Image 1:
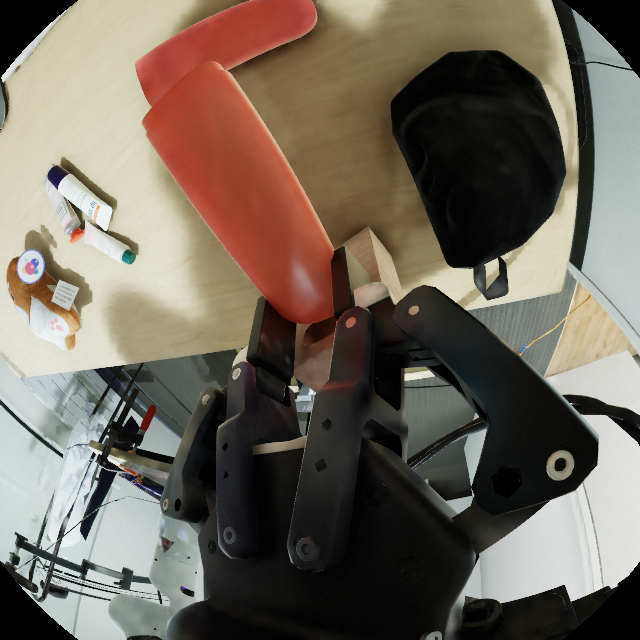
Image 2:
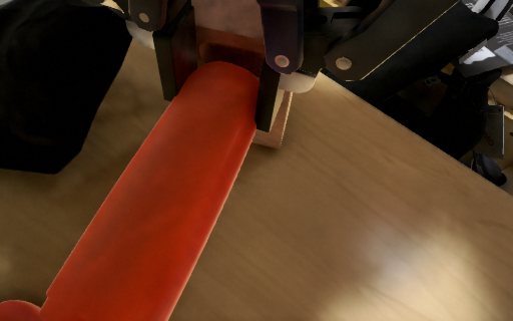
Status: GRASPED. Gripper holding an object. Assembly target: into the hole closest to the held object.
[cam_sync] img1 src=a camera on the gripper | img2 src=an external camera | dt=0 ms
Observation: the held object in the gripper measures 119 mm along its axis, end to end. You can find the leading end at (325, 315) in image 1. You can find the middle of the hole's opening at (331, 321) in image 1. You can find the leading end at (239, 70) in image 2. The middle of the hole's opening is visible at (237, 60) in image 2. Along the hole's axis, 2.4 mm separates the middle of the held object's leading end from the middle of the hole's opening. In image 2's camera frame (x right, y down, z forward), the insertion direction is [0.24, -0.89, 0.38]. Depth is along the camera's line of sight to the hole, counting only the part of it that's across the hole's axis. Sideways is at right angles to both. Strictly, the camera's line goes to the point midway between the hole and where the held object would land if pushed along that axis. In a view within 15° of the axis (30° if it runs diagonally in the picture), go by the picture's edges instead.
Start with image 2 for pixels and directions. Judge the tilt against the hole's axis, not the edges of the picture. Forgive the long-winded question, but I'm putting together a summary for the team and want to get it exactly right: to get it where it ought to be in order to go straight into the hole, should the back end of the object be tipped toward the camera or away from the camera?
Toward

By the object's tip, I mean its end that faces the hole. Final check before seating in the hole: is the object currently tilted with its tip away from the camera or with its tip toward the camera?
It is tilted with its tip 6.1° toward the camera.

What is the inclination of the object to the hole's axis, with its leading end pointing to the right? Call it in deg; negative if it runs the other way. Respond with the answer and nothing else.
9.9

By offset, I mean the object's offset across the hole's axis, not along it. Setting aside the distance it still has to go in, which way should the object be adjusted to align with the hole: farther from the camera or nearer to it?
Nearer

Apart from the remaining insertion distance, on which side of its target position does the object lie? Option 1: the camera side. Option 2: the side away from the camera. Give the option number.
2
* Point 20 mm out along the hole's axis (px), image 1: (301, 293)
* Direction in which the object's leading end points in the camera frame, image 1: [0.49, 0.73, 0.47]
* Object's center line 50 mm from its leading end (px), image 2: (186, 166)
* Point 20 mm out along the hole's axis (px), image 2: (225, 98)
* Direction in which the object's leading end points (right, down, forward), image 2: [0.42, -0.85, 0.30]
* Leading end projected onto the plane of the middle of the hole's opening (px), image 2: (241, 66)
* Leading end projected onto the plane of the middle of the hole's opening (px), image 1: (328, 318)

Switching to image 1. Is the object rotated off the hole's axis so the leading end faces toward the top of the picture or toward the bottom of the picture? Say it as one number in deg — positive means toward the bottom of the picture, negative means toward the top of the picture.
11.4

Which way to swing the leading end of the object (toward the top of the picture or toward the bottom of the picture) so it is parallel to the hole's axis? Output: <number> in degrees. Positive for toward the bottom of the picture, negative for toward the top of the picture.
-11.4
